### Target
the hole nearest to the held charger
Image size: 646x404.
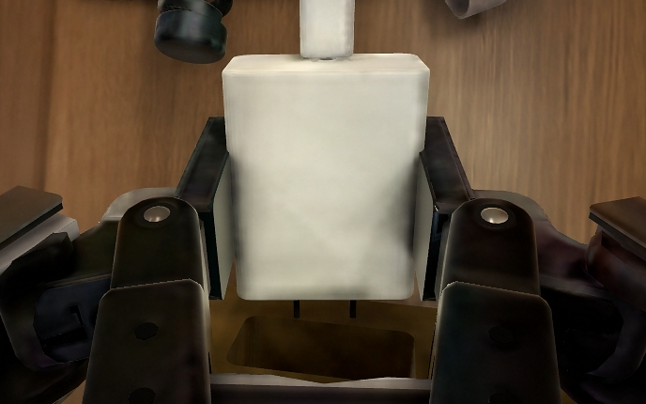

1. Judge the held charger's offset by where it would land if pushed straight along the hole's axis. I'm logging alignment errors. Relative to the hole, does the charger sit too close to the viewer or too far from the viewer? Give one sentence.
It sits too far from the viewer.
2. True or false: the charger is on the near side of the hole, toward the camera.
False
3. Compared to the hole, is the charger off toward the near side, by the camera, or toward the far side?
Toward the far side, 7.8 mm.
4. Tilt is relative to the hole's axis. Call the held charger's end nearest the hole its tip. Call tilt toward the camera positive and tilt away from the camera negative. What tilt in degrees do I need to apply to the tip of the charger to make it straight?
+6°
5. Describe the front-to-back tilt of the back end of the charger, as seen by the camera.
Leaning toward the camera
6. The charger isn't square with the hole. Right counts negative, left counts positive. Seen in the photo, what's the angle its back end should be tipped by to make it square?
-3°
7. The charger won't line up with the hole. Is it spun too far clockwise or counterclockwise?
It's spun 8° too far counterclockwise.
